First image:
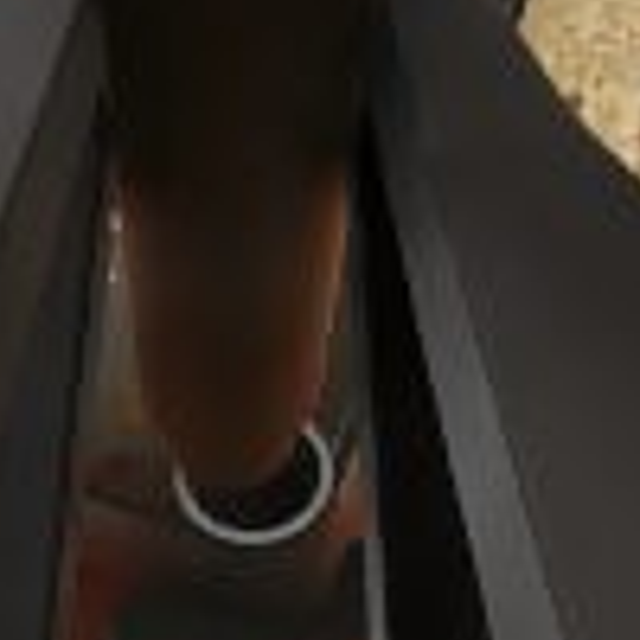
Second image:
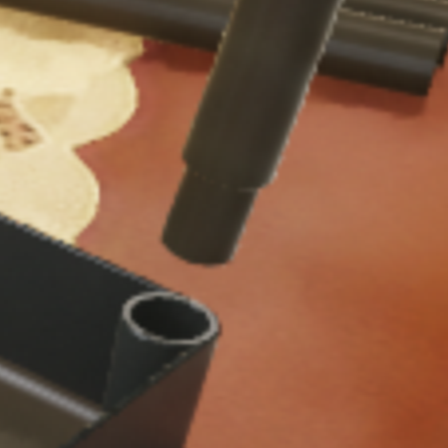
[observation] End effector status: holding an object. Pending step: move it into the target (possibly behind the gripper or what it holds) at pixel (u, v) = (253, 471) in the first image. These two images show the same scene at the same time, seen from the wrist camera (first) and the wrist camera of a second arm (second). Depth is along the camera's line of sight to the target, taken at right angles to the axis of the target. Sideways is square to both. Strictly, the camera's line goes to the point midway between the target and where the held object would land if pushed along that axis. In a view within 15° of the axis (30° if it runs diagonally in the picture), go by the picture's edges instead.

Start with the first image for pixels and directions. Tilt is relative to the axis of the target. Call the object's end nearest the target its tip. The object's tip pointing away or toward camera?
away
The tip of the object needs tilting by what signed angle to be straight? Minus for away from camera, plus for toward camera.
+6°
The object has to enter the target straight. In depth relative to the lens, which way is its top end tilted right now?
Toward the lens
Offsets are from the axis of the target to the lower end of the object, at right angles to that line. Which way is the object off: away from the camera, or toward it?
toward
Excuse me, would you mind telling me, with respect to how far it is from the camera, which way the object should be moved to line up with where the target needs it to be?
Farther from the camera
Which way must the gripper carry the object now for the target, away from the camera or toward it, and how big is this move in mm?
Away from the camera, 1.3 mm.
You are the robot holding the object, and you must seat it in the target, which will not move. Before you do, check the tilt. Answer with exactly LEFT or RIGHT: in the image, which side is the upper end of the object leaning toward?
RIGHT
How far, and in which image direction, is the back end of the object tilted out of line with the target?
3° to the right
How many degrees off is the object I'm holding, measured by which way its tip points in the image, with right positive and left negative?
-3°
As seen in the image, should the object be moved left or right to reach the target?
Right
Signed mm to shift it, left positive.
-1.8 mm
